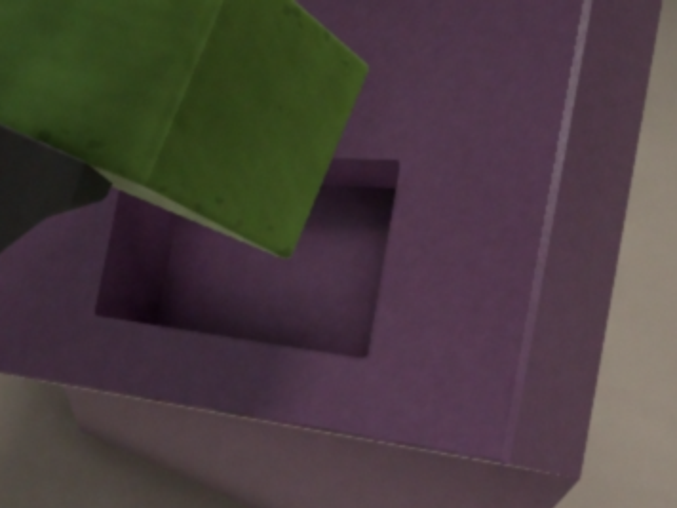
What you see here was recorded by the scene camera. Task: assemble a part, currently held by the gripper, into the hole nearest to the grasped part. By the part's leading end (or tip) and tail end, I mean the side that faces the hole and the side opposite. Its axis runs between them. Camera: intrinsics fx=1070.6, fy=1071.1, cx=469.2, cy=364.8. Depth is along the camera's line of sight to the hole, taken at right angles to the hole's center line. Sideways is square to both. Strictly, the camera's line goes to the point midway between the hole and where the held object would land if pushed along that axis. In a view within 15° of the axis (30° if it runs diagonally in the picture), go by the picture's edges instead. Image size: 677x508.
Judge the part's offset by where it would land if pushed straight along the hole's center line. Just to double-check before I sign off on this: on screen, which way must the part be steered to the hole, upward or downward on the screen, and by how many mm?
Downward, 16 mm
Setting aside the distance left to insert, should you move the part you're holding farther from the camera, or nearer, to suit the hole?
Farther
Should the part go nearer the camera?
No
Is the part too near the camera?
Yes
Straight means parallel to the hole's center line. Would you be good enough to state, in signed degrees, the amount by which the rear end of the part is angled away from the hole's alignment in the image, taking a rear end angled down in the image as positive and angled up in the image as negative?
-4°
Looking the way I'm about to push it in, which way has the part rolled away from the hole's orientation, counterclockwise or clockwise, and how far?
Clockwise, 13°.
